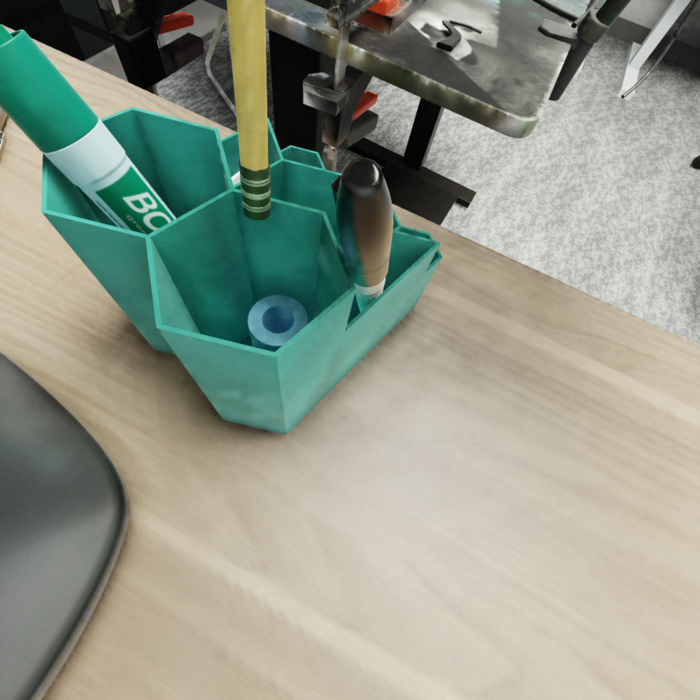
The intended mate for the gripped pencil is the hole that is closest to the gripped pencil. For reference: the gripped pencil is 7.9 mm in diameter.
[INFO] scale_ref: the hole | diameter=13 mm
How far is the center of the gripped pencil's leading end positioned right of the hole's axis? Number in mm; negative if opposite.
-3.0
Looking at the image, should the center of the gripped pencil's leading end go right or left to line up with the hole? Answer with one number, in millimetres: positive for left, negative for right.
-3.0
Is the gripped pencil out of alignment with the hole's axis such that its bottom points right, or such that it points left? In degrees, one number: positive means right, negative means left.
-4
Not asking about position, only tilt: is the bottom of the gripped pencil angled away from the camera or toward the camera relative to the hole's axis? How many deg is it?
Toward, 8°
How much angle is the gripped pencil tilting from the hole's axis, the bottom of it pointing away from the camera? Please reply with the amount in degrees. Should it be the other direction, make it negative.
-8
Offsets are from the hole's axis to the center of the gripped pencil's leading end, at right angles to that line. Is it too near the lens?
No
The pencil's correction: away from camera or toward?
Toward the camera.
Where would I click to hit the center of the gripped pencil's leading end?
x=257, y=213
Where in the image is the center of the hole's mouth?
x=278, y=319
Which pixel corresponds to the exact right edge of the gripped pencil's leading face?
x=270, y=213
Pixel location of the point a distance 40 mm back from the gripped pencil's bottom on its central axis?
x=248, y=38
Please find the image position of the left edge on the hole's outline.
x=261, y=321
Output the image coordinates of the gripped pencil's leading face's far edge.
x=256, y=204
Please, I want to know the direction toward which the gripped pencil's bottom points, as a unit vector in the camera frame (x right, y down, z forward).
[-0.17, 0.57, 0.81]
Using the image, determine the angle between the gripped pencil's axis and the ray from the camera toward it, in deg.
55°
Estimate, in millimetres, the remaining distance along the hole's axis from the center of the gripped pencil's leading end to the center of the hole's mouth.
49.2 mm
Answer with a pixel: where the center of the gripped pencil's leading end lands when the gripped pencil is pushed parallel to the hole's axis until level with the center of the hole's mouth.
x=269, y=305
